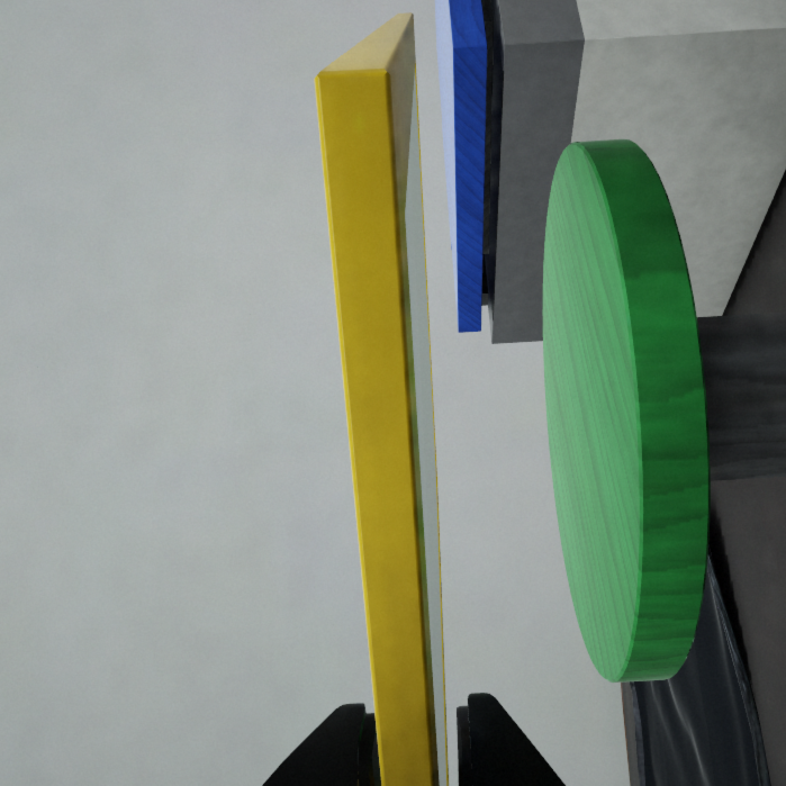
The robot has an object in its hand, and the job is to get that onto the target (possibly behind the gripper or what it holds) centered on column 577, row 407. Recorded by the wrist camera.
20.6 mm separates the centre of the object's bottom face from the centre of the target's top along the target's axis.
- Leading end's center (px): (430, 424)
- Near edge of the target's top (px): (636, 401)
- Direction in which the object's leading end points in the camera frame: [1.00, -0.05, -0.01]
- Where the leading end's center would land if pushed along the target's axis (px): (577, 415)
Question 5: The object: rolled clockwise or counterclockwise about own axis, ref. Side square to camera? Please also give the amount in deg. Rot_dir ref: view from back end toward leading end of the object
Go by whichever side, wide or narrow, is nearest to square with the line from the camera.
Clockwise, 27.2°
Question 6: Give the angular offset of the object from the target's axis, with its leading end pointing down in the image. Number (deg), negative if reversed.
0.6
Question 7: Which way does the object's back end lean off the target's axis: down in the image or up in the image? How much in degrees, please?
Up, 0.6°
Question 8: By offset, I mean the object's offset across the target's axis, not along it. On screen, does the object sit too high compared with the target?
No
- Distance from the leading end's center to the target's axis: 1.2 mm
